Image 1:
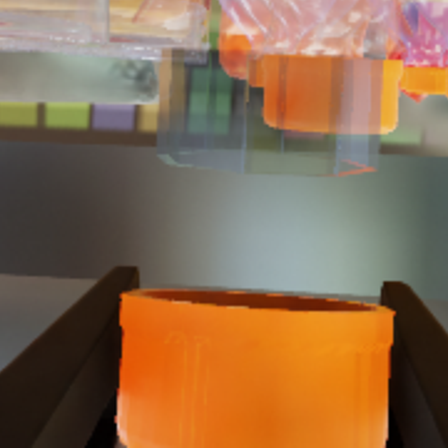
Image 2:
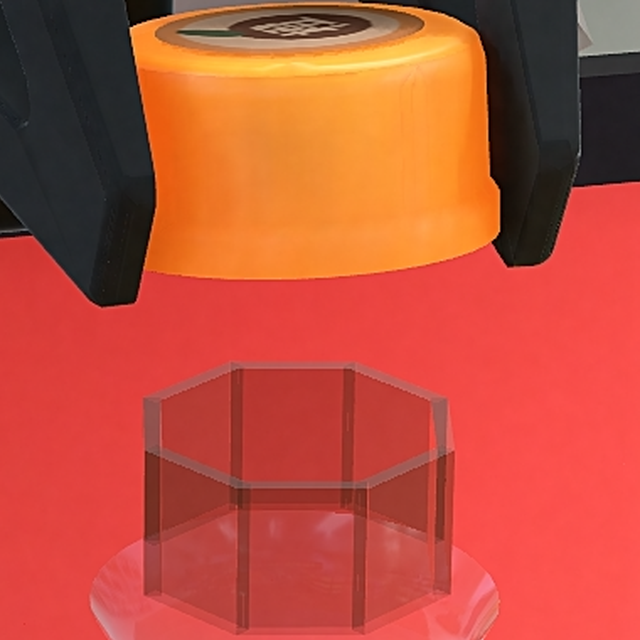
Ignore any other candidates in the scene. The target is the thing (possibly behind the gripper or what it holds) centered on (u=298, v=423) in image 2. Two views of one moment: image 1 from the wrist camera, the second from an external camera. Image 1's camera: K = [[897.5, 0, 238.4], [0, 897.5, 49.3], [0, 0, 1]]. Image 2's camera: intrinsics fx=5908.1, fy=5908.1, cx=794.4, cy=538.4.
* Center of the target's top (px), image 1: (264, 161)
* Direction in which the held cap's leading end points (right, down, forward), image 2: [0.02, 0.97, 0.26]
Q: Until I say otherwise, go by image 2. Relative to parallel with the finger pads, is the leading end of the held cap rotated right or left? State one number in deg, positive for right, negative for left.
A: 0
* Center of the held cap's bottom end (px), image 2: (299, 235)
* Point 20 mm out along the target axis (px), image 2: (301, 190)
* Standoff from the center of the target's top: 16.0 mm
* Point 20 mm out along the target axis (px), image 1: (256, 333)
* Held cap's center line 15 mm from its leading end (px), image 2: (290, 46)
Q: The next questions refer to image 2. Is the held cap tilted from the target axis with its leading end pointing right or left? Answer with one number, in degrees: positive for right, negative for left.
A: +3
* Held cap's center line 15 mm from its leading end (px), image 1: (250, 438)
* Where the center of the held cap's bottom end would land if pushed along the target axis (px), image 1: (264, 162)
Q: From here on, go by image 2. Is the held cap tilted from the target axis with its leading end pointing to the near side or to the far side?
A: Near side
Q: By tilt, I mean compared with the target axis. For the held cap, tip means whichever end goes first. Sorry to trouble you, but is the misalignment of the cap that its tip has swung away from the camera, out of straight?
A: No
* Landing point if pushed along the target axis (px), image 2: (296, 420)
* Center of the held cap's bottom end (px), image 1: (257, 300)
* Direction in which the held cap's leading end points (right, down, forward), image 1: [0.06, -0.98, 0.21]
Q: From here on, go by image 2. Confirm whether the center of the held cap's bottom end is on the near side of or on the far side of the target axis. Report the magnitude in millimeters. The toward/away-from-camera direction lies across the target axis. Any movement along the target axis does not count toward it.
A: Far side, 0.5 mm
